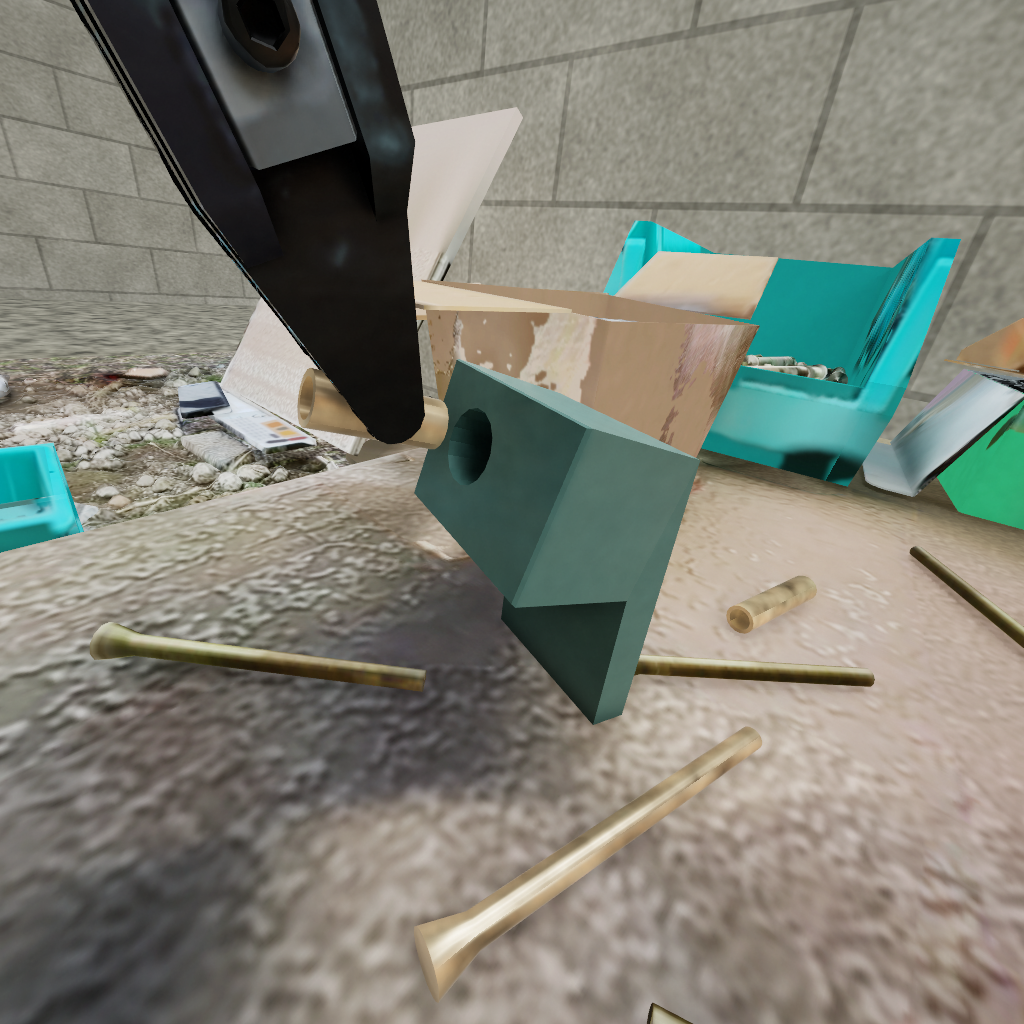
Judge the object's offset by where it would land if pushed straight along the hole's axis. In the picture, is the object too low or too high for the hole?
It's too high in the picture.
